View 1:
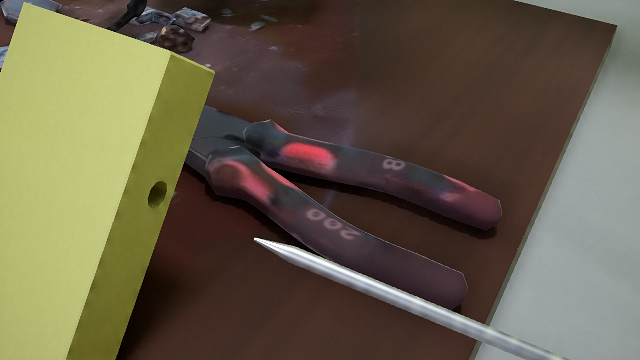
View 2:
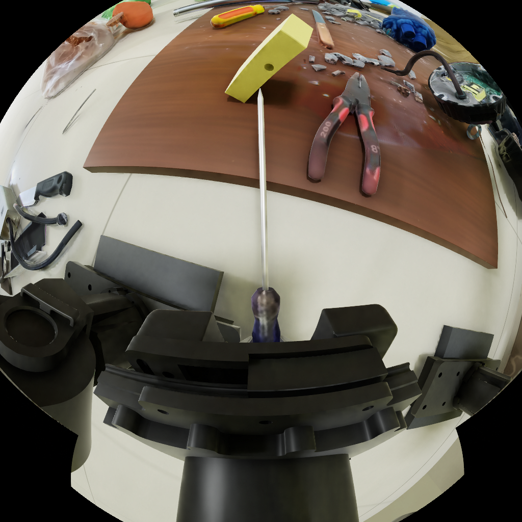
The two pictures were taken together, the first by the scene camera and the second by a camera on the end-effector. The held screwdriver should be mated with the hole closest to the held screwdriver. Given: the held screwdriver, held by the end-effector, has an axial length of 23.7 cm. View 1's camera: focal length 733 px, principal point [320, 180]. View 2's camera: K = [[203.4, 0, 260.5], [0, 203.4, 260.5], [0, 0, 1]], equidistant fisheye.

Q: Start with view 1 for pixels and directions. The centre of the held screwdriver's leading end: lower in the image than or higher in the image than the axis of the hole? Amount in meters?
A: lower, 0.0009 m
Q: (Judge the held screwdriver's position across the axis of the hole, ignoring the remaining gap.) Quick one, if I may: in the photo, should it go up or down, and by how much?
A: Up, 0.9 mm
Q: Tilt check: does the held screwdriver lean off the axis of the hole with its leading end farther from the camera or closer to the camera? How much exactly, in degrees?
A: closer, 20.9 degrees
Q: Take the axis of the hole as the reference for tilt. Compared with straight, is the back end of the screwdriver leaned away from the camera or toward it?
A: Away from the camera
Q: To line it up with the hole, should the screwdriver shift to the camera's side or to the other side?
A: the camera's side
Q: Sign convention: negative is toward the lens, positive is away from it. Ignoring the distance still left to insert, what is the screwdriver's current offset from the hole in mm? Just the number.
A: 1.5
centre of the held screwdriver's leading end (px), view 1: [254, 238]
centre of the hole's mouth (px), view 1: [157, 194]
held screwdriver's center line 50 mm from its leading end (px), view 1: [428, 310]
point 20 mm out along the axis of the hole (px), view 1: [217, 219]
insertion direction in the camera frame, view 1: [-0.88, -0.33, 0.35]
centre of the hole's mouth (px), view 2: [269, 67]
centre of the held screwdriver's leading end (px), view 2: [260, 88]
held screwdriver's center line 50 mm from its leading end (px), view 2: [261, 143]
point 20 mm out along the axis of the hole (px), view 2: [263, 79]
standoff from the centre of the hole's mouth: 0.0315 m
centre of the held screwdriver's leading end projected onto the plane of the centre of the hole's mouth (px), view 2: [269, 68]
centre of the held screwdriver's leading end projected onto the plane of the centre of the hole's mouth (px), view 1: [158, 198]
